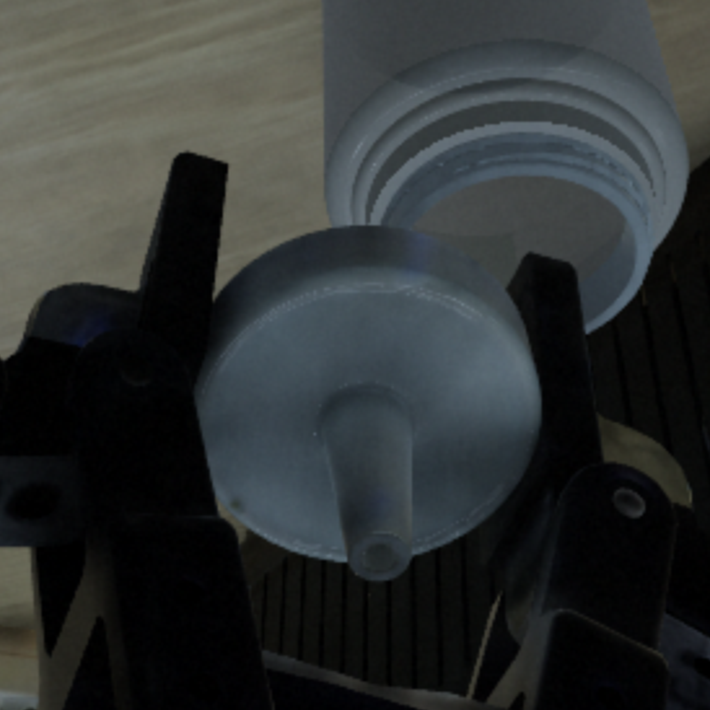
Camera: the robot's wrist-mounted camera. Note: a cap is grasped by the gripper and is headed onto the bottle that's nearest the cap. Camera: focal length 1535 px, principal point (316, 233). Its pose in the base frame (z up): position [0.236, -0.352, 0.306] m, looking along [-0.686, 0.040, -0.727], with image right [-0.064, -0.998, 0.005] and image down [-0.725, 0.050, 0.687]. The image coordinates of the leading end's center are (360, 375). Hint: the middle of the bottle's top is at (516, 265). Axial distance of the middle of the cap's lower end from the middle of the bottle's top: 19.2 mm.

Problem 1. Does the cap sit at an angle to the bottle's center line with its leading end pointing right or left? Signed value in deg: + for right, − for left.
-3

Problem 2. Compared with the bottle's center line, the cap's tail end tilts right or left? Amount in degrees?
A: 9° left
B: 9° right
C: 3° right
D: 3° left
C

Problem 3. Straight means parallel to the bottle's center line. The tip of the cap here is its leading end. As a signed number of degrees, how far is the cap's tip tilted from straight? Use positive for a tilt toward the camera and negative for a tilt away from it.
-16°

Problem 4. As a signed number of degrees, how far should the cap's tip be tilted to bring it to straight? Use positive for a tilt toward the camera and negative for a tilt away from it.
+16°

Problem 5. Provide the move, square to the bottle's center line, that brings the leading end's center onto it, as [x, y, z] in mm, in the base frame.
[-2.2, -20.2, 0.0]

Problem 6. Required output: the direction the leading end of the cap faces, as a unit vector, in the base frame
[-0.28, 0.04, -0.96]

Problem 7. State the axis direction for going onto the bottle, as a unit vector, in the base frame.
[0.00, 0.00, -1.00]

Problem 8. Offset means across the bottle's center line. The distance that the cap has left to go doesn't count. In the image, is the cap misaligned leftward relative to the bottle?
Yes

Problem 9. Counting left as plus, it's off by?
20 mm

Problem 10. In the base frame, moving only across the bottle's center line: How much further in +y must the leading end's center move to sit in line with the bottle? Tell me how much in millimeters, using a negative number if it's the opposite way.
-20

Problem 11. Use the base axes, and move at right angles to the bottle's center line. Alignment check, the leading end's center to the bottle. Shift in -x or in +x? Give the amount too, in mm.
-x, 2 mm

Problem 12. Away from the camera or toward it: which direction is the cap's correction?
Away from the camera.

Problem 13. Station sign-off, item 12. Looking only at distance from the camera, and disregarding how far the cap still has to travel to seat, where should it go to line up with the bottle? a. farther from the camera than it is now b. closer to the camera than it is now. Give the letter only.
a
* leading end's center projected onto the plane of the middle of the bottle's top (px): (356, 261)
